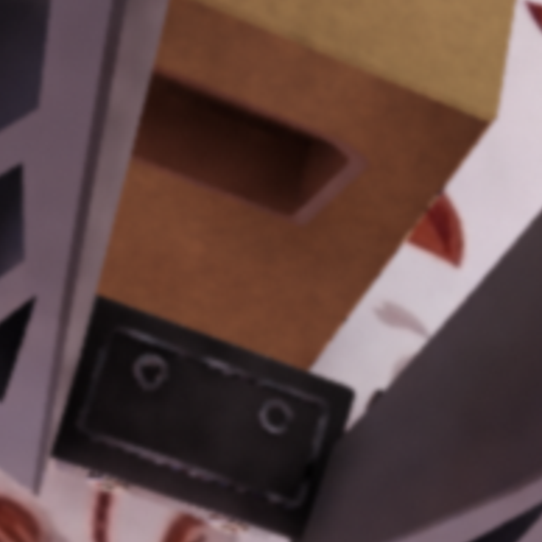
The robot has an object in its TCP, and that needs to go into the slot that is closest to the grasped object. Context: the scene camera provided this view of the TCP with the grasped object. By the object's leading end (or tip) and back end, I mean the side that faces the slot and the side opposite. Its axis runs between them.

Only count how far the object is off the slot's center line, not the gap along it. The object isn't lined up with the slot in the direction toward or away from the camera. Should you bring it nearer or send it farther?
Nearer
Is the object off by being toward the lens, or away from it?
Away from the lens, 5 mm.
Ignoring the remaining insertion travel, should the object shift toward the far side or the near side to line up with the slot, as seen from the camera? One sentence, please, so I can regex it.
It should shift toward the near side.
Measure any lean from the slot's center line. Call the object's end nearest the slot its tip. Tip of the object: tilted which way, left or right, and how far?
2° to the right
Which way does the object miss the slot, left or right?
right
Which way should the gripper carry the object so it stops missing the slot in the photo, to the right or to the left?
It should carry it to the left.
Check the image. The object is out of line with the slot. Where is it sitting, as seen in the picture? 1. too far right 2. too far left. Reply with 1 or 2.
1
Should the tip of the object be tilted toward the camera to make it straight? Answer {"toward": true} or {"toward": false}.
{"toward": false}
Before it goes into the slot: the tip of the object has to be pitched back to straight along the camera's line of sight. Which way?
Away from the lens
